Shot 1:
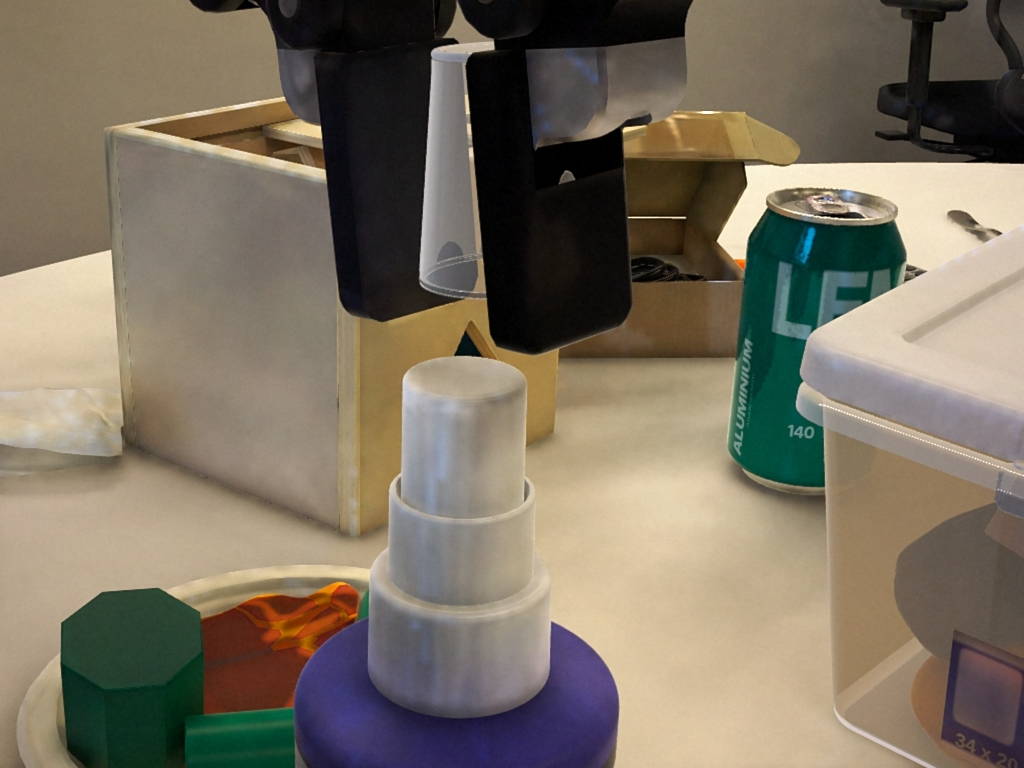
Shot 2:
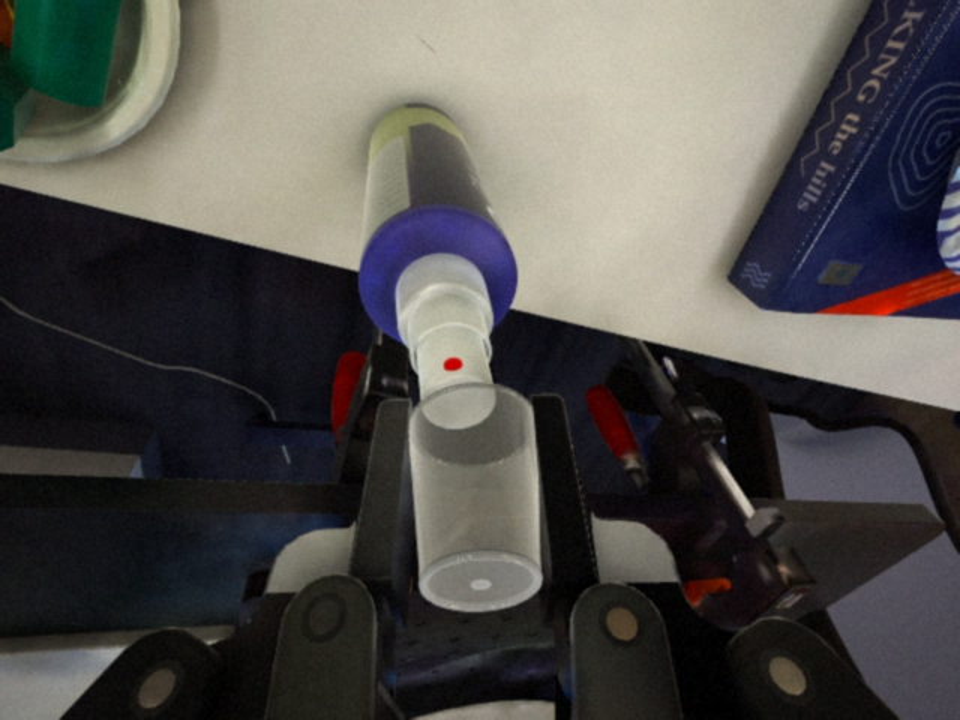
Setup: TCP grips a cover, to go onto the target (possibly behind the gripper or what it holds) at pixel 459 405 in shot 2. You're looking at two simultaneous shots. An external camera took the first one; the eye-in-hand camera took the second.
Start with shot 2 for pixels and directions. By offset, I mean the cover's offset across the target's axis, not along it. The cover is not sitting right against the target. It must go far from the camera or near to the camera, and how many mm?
Far from the camera, by 7 mm.
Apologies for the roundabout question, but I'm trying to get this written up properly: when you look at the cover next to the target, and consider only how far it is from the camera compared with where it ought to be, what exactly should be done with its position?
Move it farther from the camera
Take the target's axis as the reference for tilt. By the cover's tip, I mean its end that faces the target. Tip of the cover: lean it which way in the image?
Left
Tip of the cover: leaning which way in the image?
Right
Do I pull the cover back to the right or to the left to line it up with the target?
left
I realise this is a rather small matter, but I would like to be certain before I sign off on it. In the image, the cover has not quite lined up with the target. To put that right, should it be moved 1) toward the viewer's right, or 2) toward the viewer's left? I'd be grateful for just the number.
2
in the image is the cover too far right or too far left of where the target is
too far right
